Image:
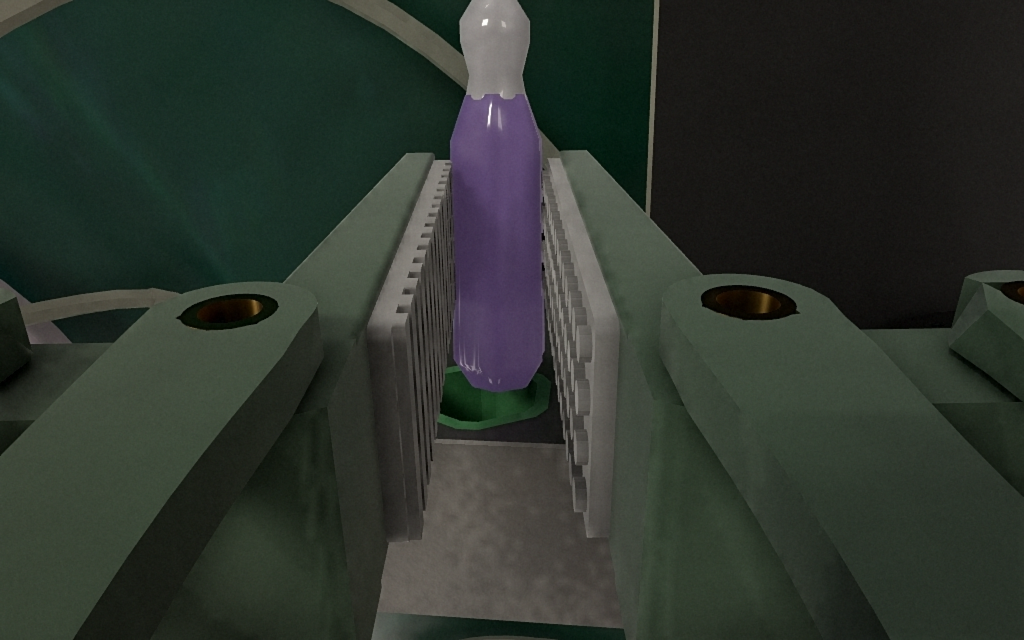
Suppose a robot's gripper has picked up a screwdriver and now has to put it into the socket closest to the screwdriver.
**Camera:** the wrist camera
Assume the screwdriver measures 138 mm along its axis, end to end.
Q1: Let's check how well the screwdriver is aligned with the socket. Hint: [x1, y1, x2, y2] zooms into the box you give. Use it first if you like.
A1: [230, 30, 750, 550]
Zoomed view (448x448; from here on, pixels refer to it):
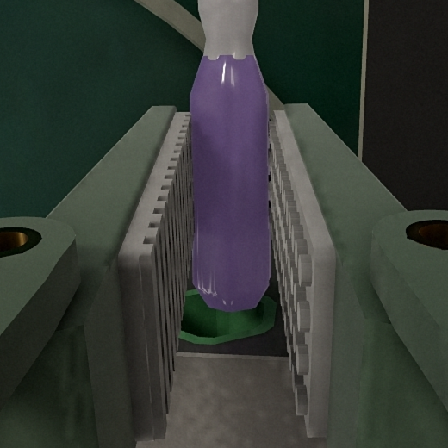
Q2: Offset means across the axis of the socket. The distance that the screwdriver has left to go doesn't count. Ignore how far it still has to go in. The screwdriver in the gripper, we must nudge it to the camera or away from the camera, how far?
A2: Away from the camera, 0.9 mm.
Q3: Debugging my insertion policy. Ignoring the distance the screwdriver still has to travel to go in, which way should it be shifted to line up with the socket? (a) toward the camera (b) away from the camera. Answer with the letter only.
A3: b
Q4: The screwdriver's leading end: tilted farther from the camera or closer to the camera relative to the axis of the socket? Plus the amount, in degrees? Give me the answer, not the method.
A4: Closer, 7°
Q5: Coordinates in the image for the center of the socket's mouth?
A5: (214, 312)
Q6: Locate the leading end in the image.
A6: (232, 303)
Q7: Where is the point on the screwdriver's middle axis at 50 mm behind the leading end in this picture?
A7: (229, 44)
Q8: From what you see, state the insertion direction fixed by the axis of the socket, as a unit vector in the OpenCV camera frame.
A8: [0.01, 0.93, 0.36]
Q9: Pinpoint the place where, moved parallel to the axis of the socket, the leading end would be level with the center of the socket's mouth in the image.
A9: (233, 313)
